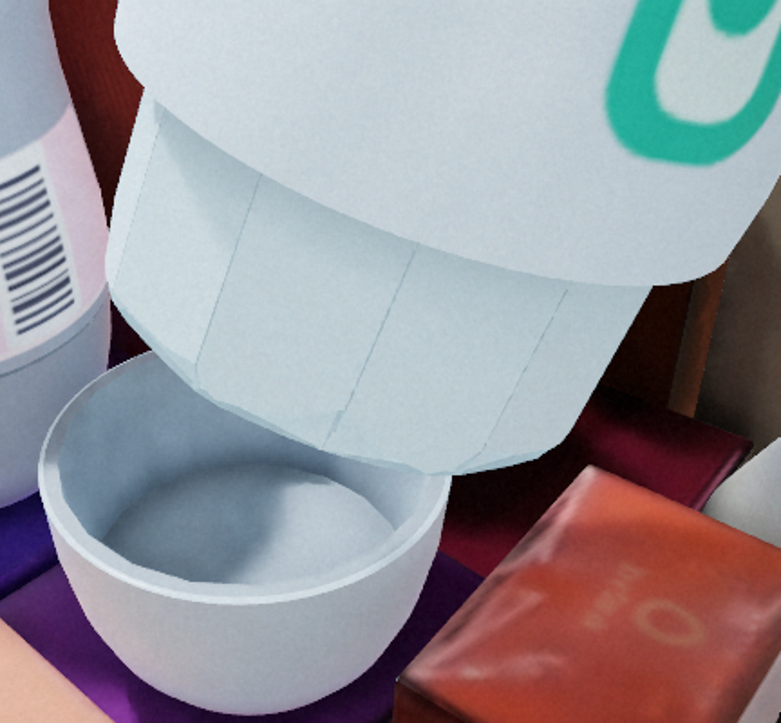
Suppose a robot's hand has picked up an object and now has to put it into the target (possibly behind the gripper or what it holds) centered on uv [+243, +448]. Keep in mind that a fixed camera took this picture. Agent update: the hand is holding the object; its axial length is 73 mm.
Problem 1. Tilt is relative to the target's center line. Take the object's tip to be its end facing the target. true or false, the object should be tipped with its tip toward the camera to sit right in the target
false
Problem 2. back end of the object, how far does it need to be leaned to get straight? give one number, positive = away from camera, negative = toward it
-3.1°
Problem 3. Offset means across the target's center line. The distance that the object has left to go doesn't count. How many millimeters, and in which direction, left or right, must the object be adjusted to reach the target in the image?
10.7 mm, left
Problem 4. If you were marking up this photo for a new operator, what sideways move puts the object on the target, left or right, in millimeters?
Left, 10.7 mm
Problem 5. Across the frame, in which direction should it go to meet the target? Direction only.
left
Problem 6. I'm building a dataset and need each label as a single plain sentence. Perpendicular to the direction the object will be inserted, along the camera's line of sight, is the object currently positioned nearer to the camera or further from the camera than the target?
It is positioned nearer to the camera.
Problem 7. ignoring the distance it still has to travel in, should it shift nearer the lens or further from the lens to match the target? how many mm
further from the lens, 24.9 mm
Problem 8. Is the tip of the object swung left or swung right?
It's swung left.
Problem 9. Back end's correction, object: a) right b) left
b
